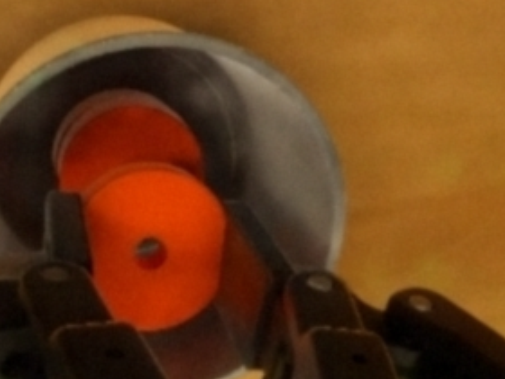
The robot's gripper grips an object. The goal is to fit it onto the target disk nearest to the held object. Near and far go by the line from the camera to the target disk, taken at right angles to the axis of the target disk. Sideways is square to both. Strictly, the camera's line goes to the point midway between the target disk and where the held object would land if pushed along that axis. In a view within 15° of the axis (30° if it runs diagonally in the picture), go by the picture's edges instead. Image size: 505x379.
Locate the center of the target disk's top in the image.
(133, 177)
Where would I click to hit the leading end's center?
(144, 240)
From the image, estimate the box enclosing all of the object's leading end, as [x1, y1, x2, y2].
[64, 161, 221, 315]
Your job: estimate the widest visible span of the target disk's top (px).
147
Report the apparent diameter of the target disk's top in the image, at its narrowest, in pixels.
135
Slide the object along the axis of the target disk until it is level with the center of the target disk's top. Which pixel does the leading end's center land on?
(131, 205)
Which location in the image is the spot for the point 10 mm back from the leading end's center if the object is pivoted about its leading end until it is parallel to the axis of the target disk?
(151, 260)
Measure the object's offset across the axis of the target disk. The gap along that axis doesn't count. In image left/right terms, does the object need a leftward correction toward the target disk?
No
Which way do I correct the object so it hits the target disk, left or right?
right
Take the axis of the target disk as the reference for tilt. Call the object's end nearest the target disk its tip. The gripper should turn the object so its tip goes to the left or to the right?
So the tip goes to the right.
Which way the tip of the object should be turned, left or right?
It should be turned to the right.
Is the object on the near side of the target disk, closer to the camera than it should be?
No
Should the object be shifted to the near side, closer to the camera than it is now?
Yes
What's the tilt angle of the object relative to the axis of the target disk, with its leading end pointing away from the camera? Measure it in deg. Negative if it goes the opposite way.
+10
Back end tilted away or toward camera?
toward
